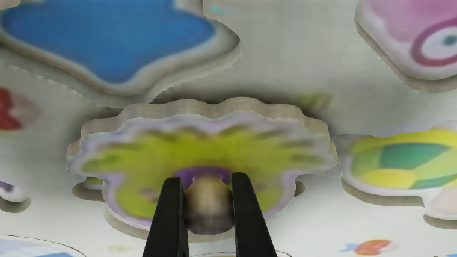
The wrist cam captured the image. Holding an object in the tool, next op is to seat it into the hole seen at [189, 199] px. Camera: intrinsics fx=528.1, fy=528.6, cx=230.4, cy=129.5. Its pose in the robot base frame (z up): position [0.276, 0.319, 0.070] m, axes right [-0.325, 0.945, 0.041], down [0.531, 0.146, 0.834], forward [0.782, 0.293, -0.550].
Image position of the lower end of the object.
[203, 165]

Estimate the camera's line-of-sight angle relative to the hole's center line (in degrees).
64°

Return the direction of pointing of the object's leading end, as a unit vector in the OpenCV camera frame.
[-0.06, -0.83, 0.55]

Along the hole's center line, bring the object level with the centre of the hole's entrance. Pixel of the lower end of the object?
[203, 154]

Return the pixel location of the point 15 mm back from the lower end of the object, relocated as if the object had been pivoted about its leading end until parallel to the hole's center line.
[204, 225]

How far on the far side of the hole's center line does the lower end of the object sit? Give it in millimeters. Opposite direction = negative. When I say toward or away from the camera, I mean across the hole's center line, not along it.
-24

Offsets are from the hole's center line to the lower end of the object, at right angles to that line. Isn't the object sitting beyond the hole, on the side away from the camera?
No

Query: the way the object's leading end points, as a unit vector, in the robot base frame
[0.01, -0.02, -1.00]

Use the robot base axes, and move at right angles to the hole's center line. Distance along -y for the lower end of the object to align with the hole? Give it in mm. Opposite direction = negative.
-3

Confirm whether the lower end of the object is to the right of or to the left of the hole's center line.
right

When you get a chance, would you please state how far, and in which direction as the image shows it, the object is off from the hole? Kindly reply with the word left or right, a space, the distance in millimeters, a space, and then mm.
right 3 mm

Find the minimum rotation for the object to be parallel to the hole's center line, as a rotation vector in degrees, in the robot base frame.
[1, 0, 0]

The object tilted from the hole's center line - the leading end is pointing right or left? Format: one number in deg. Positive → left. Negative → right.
+1
